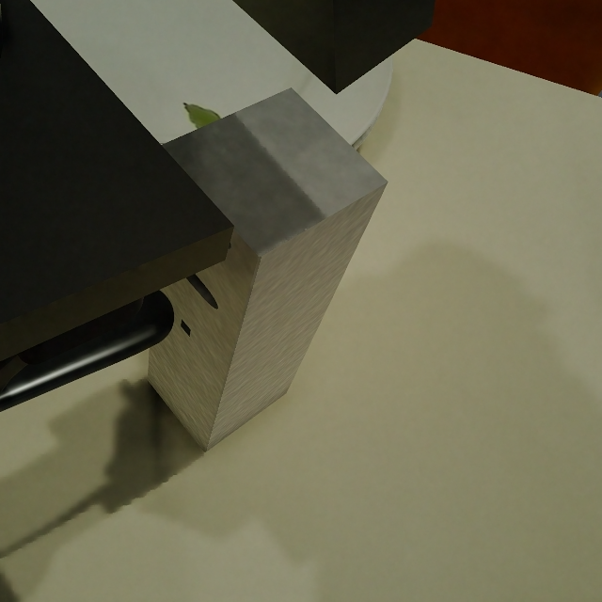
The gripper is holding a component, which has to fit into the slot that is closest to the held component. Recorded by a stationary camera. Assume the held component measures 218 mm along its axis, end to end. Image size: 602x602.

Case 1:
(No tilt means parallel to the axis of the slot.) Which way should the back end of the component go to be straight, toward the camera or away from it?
Away from the camera, by 4.4°.
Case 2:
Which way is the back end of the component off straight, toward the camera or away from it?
Toward the camera, by 4.4°.
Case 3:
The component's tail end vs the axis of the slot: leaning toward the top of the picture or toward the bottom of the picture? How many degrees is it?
up, 3.1°
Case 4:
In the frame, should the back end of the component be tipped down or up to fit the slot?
down
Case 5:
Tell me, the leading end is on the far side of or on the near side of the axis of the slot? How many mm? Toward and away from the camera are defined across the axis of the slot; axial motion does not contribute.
near side, 2 mm
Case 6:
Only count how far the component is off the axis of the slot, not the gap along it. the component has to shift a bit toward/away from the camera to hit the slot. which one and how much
away, 2 mm
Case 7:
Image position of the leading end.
[167, 297]
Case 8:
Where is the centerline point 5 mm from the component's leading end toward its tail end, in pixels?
[152, 305]
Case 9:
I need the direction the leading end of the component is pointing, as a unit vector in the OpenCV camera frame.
[0.72, -0.42, 0.55]
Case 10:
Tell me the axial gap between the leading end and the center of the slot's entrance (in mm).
10 mm
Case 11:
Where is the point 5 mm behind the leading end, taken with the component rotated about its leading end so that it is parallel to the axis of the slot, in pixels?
[152, 306]
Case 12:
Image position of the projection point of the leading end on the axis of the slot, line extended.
[163, 295]
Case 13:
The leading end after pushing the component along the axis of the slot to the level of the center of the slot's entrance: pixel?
[196, 281]
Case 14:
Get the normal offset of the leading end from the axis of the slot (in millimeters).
2 mm
